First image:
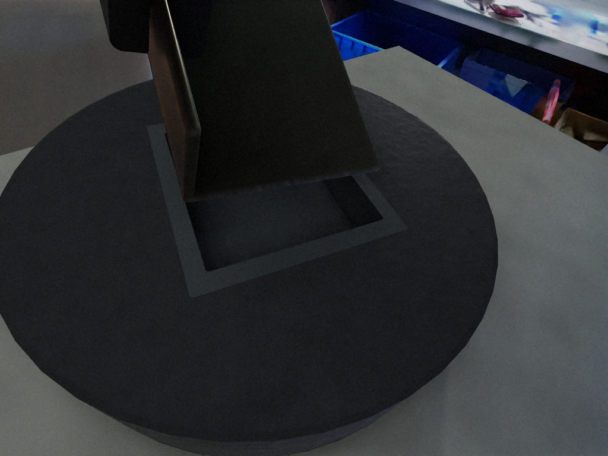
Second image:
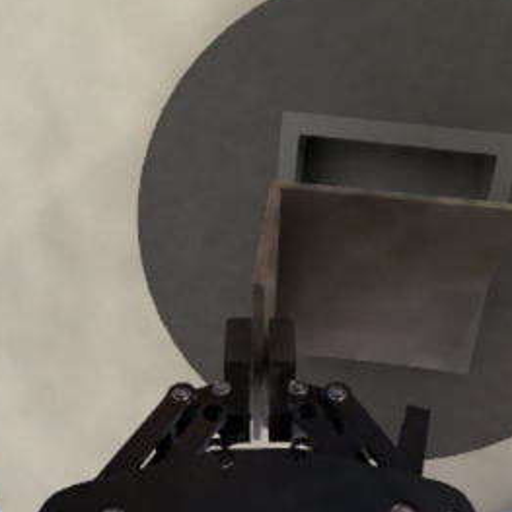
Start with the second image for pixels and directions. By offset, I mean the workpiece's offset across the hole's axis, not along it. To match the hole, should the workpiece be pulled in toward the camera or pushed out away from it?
Pushed out
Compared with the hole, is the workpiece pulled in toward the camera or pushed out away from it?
Pulled in
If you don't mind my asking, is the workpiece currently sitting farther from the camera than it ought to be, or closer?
closer
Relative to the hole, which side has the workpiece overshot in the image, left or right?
Left
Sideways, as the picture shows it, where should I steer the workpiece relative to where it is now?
Further right
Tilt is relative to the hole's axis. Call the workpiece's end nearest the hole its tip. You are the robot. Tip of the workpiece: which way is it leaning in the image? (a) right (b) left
b
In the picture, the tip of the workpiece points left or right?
left
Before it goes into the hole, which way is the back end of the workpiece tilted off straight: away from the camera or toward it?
The back end is tilted 27° away from the camera.
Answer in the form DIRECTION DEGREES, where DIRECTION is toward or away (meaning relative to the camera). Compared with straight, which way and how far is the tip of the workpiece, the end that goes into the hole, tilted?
toward 27
